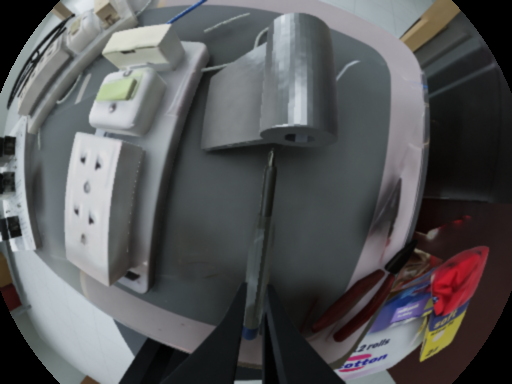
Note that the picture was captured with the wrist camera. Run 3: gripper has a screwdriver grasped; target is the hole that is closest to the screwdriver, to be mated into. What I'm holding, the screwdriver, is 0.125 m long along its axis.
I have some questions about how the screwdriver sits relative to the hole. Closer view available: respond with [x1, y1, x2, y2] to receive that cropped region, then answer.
[180, 110, 330, 260]
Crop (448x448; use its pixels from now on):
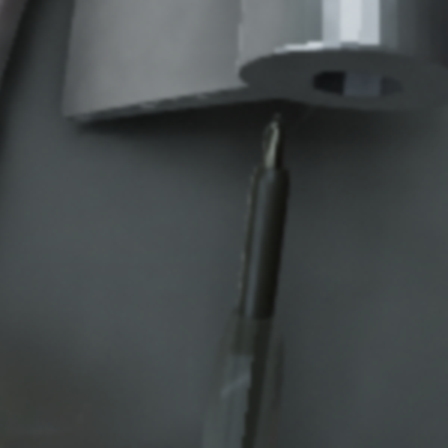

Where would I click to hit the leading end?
(278, 111)

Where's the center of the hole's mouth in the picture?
(354, 84)

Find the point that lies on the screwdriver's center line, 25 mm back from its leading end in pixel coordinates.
(259, 281)

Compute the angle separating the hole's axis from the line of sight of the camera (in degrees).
76°

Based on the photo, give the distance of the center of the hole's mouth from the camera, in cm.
7.7 cm

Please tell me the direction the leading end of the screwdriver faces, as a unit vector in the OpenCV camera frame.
[0.10, -0.97, -0.24]

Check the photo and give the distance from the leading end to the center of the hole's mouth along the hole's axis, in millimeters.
3.7 mm

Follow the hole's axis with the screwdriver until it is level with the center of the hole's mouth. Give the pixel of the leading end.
(279, 86)

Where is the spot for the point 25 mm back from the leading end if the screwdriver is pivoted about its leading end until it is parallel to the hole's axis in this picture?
(264, 288)

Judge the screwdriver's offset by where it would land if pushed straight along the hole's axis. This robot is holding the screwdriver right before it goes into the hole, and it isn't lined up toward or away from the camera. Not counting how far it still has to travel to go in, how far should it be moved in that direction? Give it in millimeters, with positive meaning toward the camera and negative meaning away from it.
+4.0 mm

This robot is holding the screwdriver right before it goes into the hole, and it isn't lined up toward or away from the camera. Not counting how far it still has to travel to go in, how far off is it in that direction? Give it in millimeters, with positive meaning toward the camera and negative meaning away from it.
-4.0 mm

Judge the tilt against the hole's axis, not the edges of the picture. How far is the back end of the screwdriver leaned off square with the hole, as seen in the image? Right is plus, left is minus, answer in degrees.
-3°

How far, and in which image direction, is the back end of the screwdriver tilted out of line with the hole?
3° to the left

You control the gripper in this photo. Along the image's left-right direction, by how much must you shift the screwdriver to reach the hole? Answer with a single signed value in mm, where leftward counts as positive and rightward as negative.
-10.3 mm

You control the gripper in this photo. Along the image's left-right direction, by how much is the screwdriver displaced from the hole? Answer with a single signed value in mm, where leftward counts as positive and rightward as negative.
+10.3 mm

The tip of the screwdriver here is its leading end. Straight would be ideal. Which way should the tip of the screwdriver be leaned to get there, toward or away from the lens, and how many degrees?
Away from the lens, 11°

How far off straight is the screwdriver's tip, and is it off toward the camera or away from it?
11°, toward the camera
